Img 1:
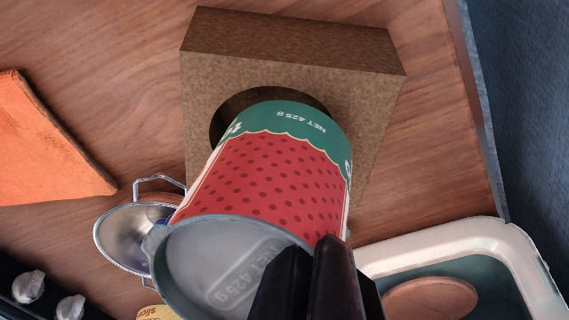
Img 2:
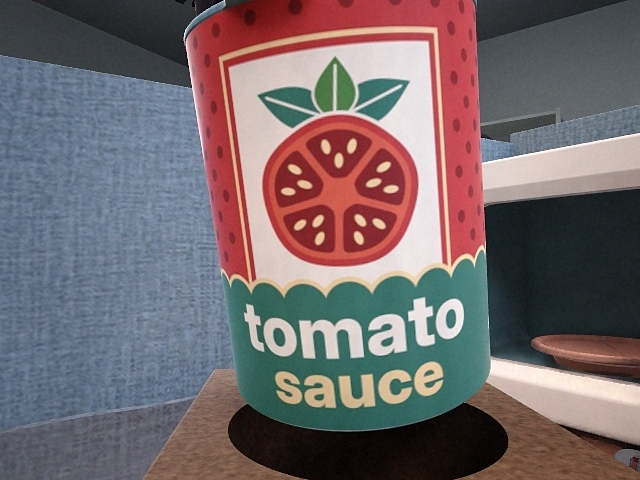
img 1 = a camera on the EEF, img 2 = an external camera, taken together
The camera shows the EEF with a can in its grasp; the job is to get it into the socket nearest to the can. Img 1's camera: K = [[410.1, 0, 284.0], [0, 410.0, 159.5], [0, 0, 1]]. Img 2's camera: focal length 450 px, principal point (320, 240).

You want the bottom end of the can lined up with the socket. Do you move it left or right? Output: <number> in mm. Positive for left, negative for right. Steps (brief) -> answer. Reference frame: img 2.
Leading end at (359, 360), socket at (363, 420)
Gap along the axis ≈ 12.8 mm
Pushed straight in, it lands at (359, 410)
Its miss has a component of 3.4 px left
Scale that way ≈ 3.98 px/mm
Offset = 3.4 / 3.98 = 0.9 mm
Final answer: -0.9

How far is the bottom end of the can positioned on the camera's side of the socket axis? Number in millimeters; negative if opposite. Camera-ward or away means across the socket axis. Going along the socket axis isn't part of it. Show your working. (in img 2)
Img 2: leading end at (359, 360), socket at (363, 420)
Img 1: leading end at (286, 158), socket at (272, 139)
Let g be the gap along the axis, d the offset away from img 2's camera, and s the offset to the right in img 2
s ≈ -0.9 mm
In img 2 it looks 14.5 mm out along the axis: 0.95 g + 0.32 d = 14.5
In img 1 it looks 7.3 mm across the axis (right is positive): 0.97 d - 0.24 s = 7.3
Solving: g = 12.8 mm, d = 7.3 mm
Final answer: -7.3

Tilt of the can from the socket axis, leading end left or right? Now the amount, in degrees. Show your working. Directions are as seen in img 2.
Leading end at (359, 360)
50 mm back along its center line: (340, 168)
If it were straight, that would be at (359, 171)
The difference has a component of 17.8 px left
At about 3.92 px/mm, that's 17.8 / 3.92 = 4.5 mm
Its back end leans asin(4.5 / 50) = 5° that way, so its leading end points right
Final answer: right, 5 degrees

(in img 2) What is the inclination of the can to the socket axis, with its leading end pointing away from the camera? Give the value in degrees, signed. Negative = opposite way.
+13
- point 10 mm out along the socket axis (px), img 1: (272, 152)
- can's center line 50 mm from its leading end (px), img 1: (263, 226)
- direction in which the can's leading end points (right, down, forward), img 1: [0.19, -0.55, 0.82]
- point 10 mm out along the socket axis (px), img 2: (363, 378)
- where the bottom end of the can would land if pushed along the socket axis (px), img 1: (286, 141)
